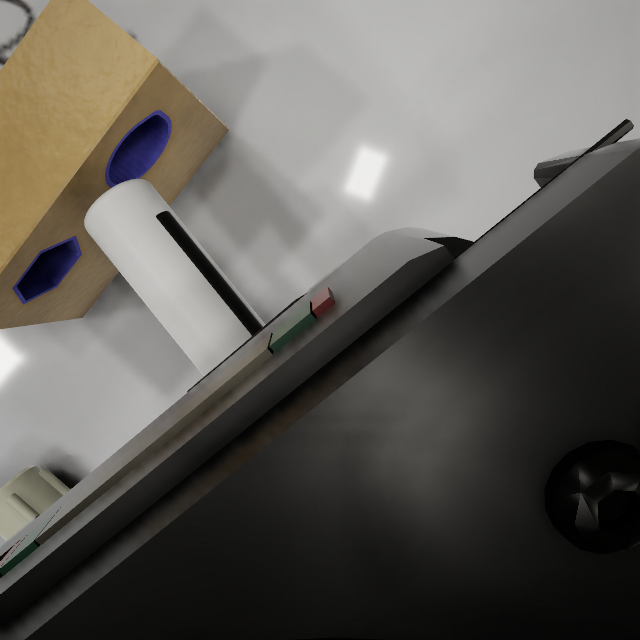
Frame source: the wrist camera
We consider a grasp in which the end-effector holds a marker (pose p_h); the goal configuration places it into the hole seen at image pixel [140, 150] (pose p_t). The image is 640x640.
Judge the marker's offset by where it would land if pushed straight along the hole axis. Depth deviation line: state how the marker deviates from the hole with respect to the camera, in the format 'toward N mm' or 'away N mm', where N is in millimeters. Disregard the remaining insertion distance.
toward 6.1 mm

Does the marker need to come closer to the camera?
No.

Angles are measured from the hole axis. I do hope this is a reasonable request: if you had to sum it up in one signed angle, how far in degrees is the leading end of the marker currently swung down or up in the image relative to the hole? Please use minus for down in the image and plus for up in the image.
+10.4°

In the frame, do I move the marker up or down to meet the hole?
up

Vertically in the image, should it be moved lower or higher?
Higher
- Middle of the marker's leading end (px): x=114, y=201
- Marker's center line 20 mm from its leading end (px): x=172, y=273
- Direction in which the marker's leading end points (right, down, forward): [-0.63, -0.77, 0.03]
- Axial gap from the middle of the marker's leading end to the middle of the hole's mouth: 5.9 mm
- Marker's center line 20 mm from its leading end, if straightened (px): x=184, y=261
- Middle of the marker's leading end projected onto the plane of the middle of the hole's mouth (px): x=94, y=184
